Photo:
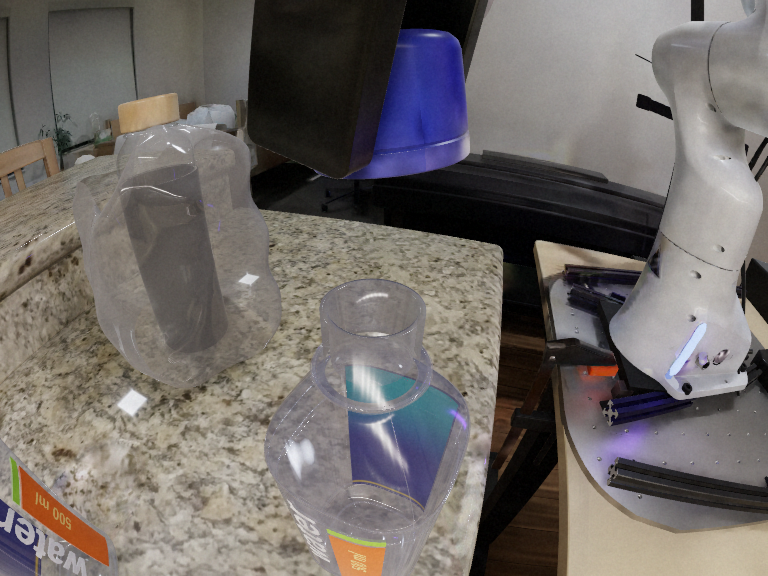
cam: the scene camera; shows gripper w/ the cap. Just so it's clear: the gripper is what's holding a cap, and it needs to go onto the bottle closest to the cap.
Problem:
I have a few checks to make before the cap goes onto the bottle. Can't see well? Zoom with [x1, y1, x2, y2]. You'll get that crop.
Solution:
[140, 10, 580, 450]
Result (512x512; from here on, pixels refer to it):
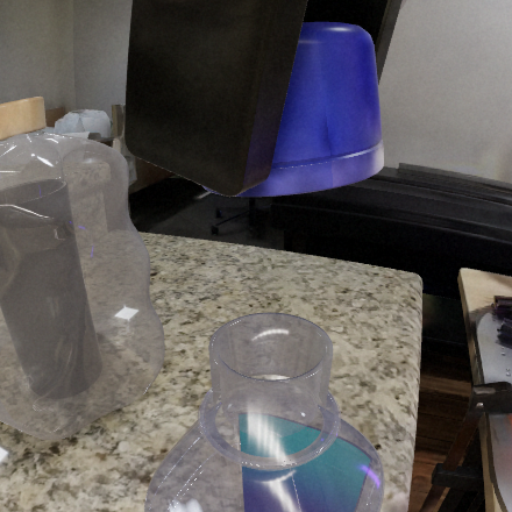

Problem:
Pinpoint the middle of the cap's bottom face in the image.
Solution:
[292, 168]

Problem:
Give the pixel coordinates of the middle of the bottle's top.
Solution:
[270, 344]

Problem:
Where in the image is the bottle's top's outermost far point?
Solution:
[272, 312]

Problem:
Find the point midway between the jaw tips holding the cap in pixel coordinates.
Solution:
[262, 139]

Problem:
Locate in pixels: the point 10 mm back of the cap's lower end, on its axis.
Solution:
[284, 111]

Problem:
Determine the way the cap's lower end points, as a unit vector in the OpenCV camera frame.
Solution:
[0.12, 0.81, 0.57]

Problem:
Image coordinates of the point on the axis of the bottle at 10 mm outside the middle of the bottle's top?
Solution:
[272, 301]

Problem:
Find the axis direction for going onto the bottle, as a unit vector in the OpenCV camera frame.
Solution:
[-0.04, 0.84, 0.54]

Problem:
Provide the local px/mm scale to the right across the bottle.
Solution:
4.9

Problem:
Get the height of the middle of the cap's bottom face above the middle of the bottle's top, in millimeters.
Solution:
35

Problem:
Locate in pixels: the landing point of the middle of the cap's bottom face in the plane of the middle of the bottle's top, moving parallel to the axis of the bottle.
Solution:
[284, 339]

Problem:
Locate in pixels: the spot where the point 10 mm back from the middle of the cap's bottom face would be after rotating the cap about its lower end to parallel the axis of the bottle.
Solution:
[294, 110]

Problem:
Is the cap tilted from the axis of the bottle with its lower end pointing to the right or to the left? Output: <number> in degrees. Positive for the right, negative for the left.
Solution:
9

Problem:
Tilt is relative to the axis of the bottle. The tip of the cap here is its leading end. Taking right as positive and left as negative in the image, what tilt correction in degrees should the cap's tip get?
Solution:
-9°

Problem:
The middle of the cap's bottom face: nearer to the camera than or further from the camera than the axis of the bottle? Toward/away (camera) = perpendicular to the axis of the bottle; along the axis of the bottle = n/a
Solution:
Further

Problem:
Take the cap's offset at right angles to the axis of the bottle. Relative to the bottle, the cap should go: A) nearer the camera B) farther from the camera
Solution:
A

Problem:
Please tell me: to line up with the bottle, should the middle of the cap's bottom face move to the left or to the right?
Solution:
Left

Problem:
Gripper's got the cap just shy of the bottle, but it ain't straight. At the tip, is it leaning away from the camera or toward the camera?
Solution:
Away

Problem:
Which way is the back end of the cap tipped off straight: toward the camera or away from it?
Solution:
The back end is tipped toward the camera.
